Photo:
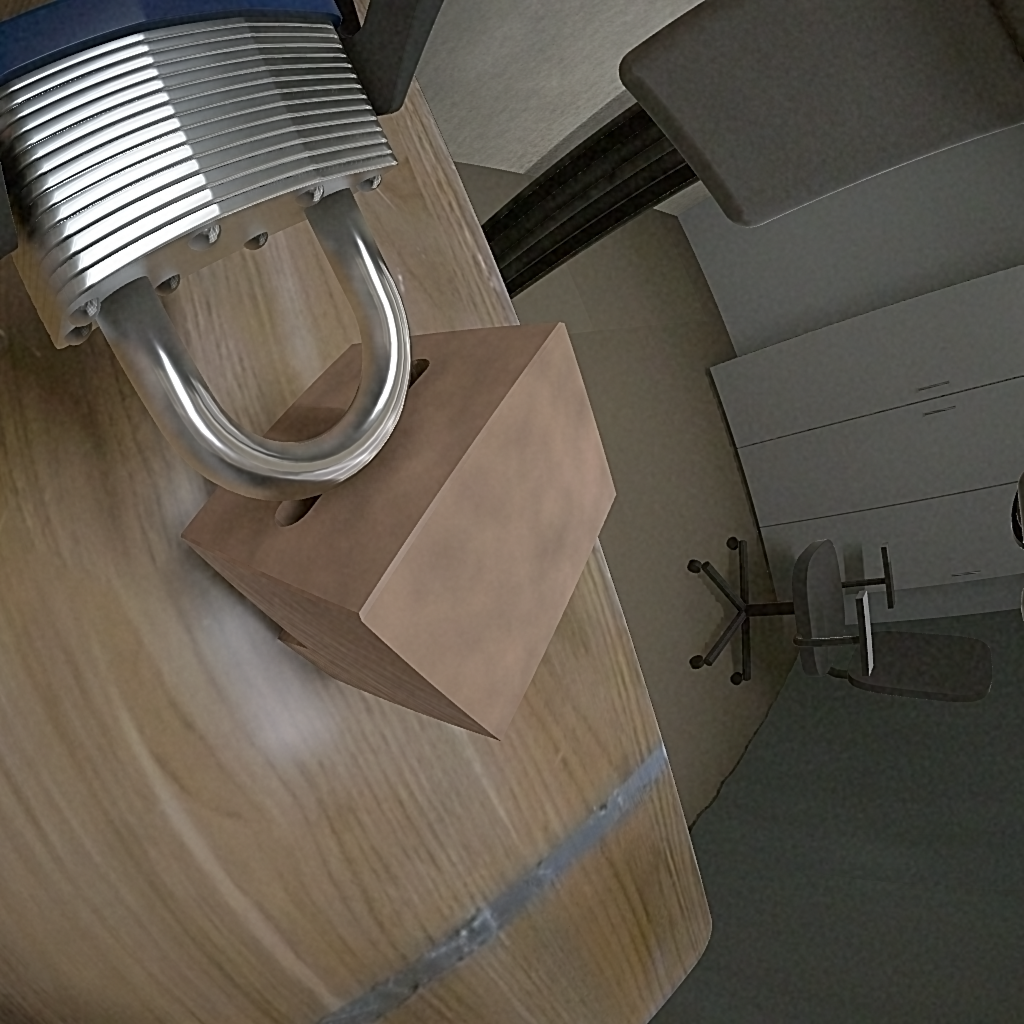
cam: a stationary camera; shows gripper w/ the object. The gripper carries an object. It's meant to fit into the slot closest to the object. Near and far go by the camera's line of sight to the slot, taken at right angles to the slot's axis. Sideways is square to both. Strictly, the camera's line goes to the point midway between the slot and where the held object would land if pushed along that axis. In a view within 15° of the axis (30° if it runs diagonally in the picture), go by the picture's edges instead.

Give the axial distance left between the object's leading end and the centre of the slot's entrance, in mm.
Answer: 2.1
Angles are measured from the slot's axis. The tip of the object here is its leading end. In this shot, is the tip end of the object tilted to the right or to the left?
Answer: It's tilted to the left.
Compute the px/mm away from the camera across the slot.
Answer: 2.5
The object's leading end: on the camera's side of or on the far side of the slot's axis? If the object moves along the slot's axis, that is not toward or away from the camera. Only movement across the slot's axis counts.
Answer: Camera's side
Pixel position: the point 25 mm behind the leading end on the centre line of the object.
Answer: [276, 319]
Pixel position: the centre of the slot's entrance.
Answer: [355, 431]
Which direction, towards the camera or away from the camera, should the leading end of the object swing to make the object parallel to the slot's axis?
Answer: Away
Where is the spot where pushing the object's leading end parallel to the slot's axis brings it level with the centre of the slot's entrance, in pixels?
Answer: [368, 479]
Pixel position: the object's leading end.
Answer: [361, 469]
